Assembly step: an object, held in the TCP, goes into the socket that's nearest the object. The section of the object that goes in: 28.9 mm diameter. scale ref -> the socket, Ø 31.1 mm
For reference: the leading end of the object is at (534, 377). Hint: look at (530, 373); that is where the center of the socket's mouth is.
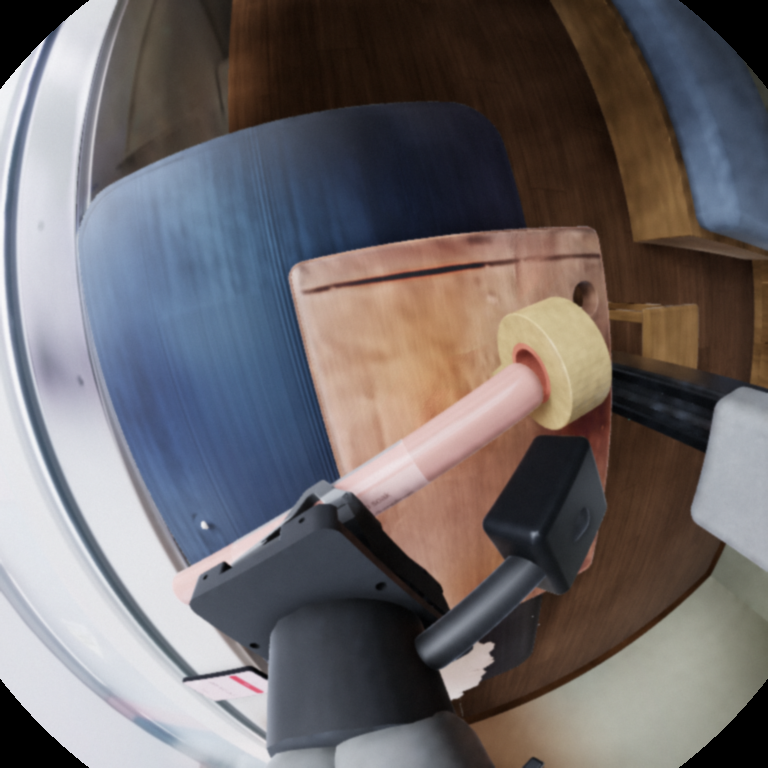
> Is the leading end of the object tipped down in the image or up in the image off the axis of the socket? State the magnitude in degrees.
up, 10 degrees

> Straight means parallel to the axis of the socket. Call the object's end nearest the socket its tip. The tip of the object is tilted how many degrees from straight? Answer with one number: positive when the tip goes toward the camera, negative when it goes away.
+9°

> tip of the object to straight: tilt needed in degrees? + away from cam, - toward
+9°

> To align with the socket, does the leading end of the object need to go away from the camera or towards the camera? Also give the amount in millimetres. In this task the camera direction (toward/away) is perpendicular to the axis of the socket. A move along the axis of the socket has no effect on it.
away, 6.9 mm

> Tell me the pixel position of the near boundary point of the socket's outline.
(541, 367)

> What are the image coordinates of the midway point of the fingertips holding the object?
(331, 504)

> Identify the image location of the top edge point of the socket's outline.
(518, 349)

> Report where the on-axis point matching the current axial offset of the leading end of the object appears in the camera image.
(527, 374)

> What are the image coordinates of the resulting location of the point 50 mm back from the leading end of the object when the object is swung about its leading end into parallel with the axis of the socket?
(459, 414)

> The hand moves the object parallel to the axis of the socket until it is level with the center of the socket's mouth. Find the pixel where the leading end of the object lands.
(537, 376)

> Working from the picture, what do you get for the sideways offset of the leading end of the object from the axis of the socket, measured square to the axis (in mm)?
7.6 mm
